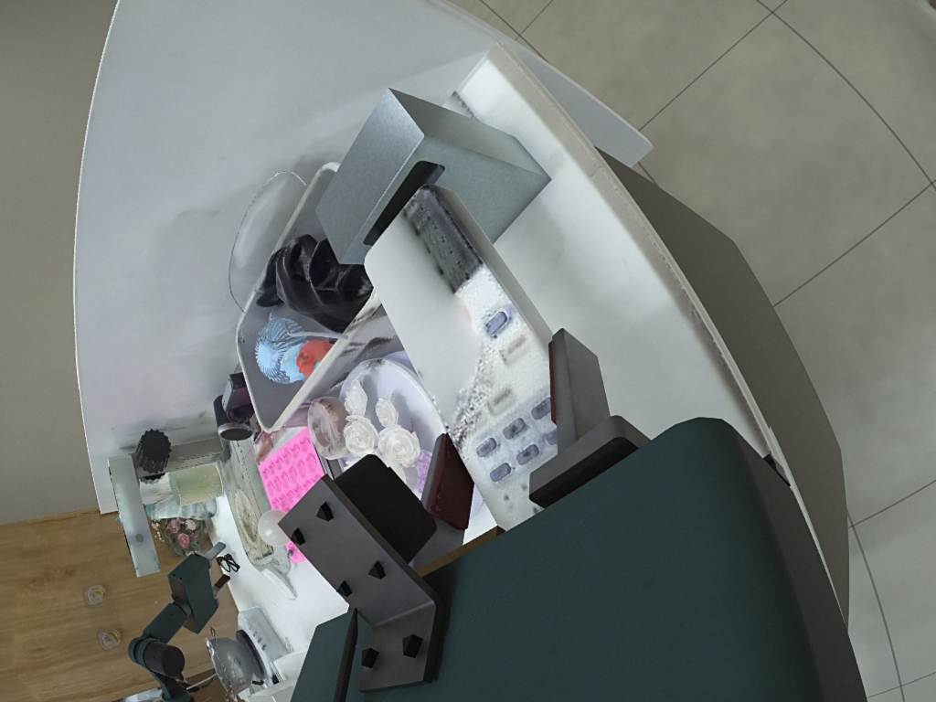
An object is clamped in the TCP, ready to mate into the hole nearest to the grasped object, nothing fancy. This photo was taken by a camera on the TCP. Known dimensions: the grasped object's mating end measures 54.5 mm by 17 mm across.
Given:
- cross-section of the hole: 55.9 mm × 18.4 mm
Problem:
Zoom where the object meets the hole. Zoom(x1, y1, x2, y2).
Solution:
zoom(180, 10, 610, 440)
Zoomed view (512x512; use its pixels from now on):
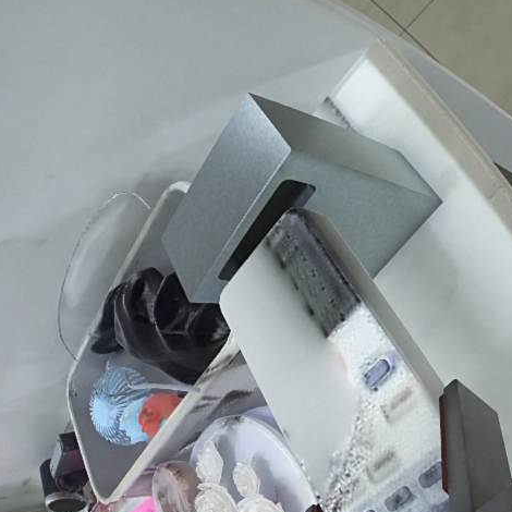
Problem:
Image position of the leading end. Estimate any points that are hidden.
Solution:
(265, 253)
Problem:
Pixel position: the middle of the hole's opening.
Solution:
(264, 233)
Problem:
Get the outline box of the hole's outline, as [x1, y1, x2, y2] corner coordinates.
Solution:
[215, 177, 318, 282]
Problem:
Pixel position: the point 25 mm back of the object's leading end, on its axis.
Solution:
(293, 301)
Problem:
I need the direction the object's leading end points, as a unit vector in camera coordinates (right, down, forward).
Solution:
[-0.47, -0.81, 0.33]
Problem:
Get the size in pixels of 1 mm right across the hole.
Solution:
2.4
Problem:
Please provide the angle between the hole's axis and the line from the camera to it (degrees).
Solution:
52
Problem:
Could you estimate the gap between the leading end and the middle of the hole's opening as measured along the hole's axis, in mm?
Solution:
15.7
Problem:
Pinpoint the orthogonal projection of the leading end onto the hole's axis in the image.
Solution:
(280, 260)
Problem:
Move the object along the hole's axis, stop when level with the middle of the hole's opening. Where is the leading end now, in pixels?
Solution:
(249, 226)
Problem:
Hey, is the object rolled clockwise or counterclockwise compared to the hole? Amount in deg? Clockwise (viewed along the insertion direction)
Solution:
5° clockwise
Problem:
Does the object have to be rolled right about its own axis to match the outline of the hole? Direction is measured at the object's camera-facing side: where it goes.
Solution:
no
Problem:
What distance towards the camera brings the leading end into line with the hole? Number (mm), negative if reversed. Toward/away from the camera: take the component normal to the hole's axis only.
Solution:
-8.9
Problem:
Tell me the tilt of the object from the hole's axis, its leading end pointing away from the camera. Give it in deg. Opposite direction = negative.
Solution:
0
